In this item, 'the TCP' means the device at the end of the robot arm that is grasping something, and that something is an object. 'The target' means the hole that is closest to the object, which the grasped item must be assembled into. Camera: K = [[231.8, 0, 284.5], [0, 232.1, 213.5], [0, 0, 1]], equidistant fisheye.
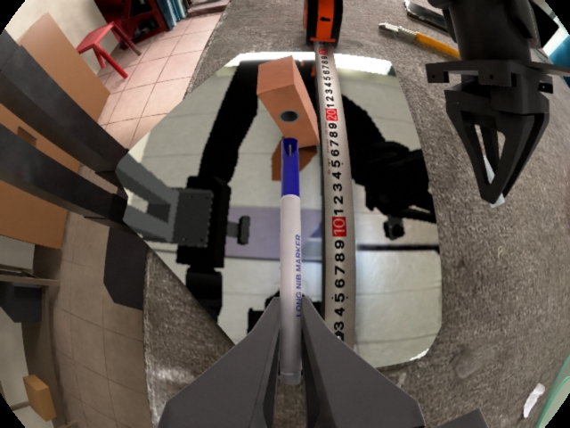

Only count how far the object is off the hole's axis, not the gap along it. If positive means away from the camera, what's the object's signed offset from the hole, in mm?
+3.9 mm
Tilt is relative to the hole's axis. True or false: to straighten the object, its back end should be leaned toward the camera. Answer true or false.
false
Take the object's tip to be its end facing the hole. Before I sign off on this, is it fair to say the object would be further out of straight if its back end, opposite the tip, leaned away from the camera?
No
